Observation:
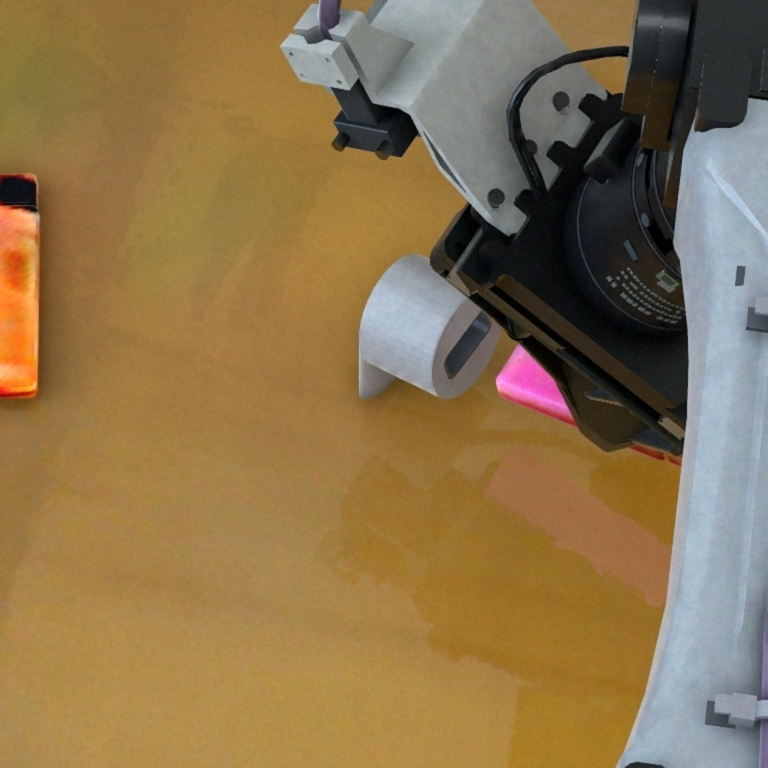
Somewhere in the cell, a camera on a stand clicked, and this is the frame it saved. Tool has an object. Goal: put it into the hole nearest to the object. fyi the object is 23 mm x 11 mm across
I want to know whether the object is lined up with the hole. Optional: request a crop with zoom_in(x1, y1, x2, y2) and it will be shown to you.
zoom_in(400, 240, 570, 410)
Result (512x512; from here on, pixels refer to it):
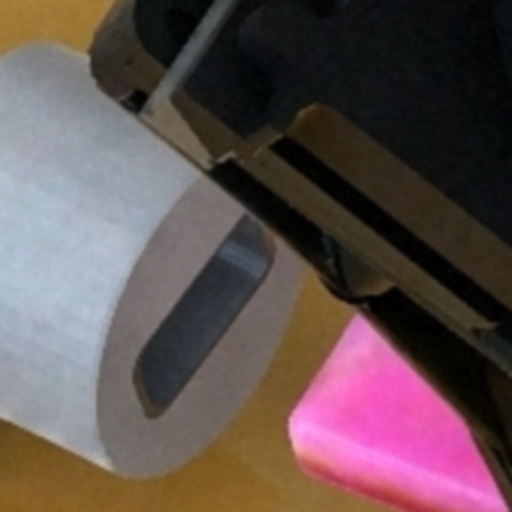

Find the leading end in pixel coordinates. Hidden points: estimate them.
(332, 372)

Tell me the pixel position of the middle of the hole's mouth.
(204, 312)

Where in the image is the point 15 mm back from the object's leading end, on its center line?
(447, 417)

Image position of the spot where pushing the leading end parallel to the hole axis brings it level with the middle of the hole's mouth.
(216, 316)

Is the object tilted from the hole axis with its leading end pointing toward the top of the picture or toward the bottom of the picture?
down

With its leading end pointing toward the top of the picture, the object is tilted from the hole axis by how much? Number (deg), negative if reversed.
-3

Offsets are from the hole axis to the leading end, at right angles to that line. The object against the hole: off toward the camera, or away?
away

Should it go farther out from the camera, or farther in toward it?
Farther in toward the camera, 3.1 mm.

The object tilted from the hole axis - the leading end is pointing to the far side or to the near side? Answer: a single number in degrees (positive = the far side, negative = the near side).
-4

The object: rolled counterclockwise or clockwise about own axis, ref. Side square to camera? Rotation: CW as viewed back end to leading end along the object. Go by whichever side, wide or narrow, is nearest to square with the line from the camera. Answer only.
clockwise

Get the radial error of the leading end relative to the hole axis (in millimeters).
3.1 mm
